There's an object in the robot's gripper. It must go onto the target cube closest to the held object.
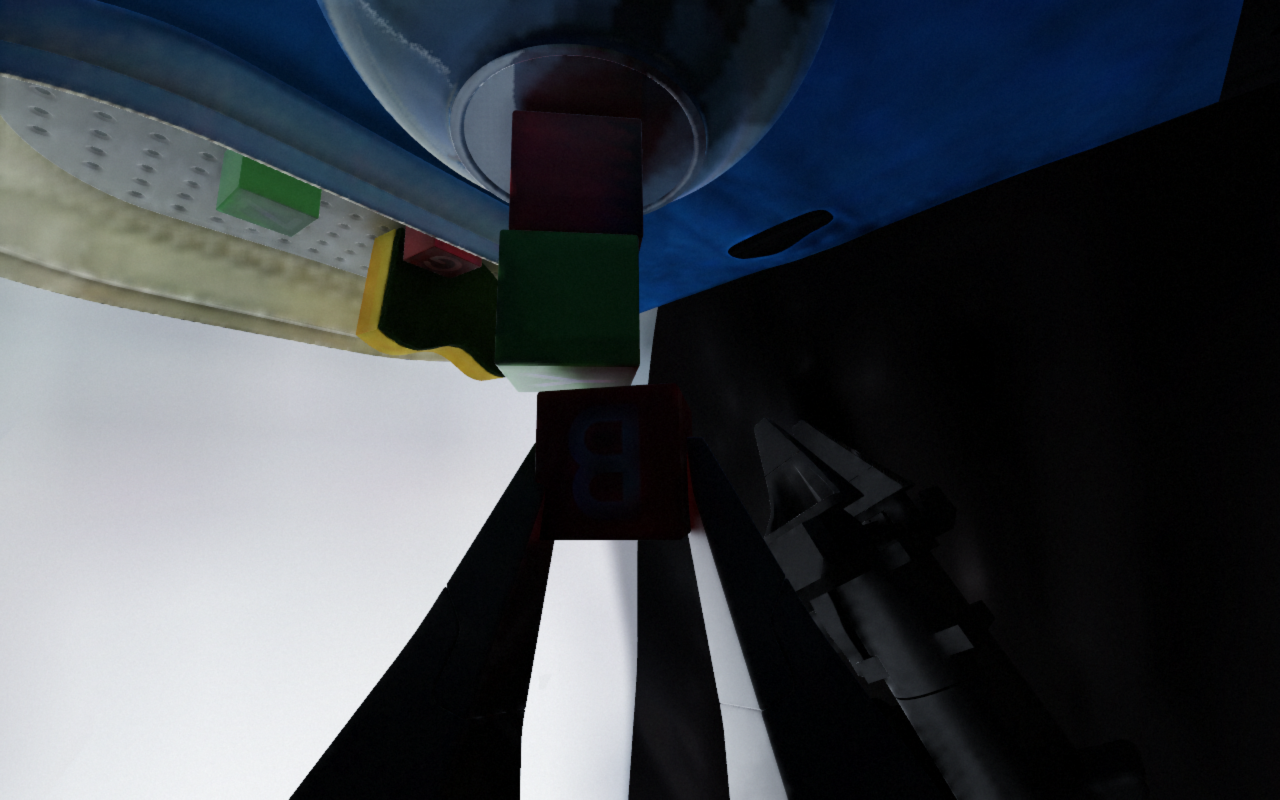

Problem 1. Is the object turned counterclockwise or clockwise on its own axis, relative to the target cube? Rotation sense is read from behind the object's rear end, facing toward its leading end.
Counterclockwise

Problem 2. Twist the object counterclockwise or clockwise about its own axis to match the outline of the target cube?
Clockwise

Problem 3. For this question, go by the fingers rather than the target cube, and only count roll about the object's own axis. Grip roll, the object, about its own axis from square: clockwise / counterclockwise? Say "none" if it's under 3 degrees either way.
Counterclockwise

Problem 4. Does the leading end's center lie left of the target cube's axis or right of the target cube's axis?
Right

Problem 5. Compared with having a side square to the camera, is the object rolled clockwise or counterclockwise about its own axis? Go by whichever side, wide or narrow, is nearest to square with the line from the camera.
Counterclockwise

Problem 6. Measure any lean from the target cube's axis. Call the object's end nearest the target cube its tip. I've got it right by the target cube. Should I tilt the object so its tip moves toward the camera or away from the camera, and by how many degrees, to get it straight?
Tip toward the camera, 2°
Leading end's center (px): (621, 400)
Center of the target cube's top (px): (570, 381)
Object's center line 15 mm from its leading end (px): (622, 466)
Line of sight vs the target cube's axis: 78 degrees
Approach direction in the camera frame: [-0.01, -0.99, 0.17]
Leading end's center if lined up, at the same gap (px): (570, 401)
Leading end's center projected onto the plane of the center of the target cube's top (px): (621, 381)
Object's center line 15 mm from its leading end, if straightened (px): (622, 466)
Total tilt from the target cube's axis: 2 degrees
